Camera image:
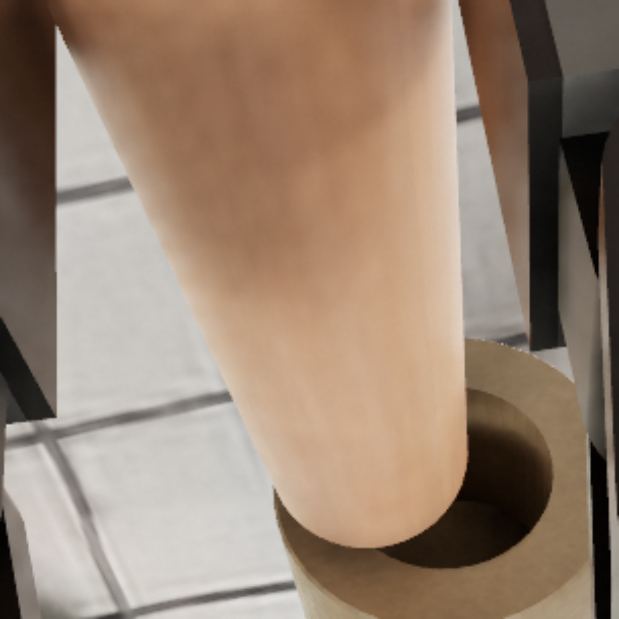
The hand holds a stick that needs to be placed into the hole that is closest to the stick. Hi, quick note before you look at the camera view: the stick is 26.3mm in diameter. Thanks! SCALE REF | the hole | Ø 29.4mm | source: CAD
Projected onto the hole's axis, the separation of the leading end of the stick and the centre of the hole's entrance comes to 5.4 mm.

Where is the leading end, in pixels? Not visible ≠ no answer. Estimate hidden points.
(369,456)
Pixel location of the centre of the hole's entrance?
(446,474)
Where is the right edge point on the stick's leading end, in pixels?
(465,443)
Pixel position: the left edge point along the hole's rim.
(339,489)
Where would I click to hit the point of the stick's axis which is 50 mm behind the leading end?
(334,310)
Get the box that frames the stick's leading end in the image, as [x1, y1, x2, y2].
[272, 366, 466, 550]
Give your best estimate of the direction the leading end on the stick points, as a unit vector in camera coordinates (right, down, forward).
[-0.01, 0.28, 0.96]
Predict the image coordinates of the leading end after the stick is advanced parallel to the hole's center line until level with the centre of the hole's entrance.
(373,477)
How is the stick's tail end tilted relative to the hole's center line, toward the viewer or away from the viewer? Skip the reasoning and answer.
Toward
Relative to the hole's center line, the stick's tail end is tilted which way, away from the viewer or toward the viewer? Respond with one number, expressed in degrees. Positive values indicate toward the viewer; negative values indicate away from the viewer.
15
